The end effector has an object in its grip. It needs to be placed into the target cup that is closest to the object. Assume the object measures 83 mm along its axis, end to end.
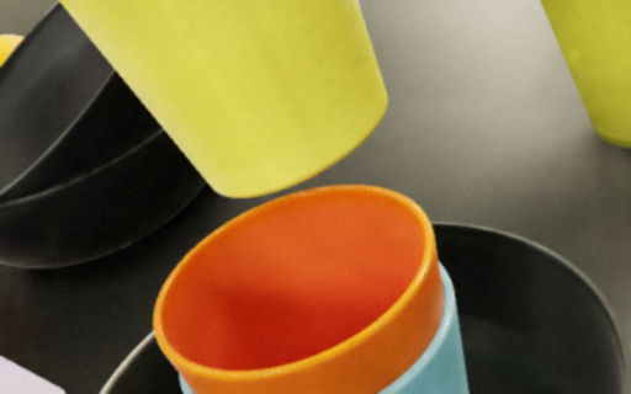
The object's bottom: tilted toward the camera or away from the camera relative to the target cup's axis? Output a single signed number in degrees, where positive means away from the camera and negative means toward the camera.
-6
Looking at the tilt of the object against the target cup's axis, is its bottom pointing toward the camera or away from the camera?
Toward
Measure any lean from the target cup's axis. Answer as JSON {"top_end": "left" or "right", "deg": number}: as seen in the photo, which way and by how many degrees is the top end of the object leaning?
{"top_end": "left", "deg": 6}
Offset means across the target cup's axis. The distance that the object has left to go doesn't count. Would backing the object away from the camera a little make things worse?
Yes
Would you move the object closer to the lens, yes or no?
Yes
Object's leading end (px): (300, 142)
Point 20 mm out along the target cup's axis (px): (264, 210)
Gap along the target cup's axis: 17.9 mm
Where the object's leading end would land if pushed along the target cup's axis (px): (320, 193)
